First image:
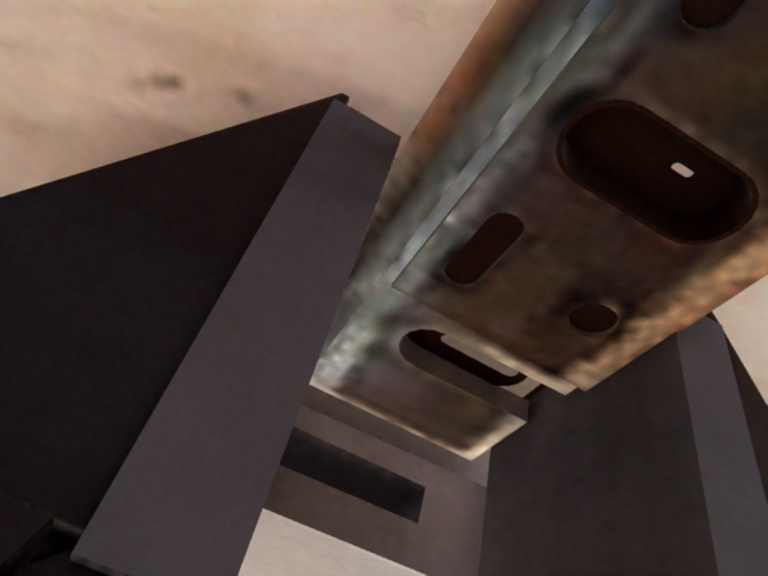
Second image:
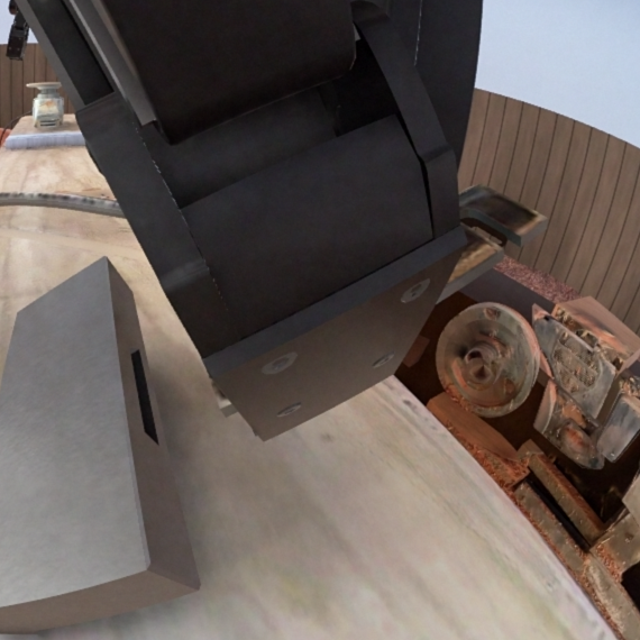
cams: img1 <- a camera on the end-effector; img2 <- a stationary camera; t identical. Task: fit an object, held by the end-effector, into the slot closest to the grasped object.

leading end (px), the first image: (376, 404)
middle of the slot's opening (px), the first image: (323, 461)
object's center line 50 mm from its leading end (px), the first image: (749, 34)
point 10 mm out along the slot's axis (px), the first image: (353, 431)
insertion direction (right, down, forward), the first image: [-0.42, 0.54, 0.73]
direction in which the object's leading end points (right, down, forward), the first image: [-0.45, 0.56, 0.70]
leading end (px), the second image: (205, 364)
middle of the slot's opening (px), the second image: (141, 385)
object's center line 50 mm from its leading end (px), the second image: (415, 253)
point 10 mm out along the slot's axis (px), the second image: (185, 361)
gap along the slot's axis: 13.1 mm
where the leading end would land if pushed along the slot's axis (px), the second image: (149, 395)
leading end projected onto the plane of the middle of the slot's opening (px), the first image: (335, 445)
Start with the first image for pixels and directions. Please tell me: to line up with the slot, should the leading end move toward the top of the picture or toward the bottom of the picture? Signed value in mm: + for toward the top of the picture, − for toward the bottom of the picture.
-2.4
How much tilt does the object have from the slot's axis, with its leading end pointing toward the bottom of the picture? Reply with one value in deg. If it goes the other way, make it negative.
2
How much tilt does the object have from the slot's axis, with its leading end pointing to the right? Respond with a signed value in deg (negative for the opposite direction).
-2
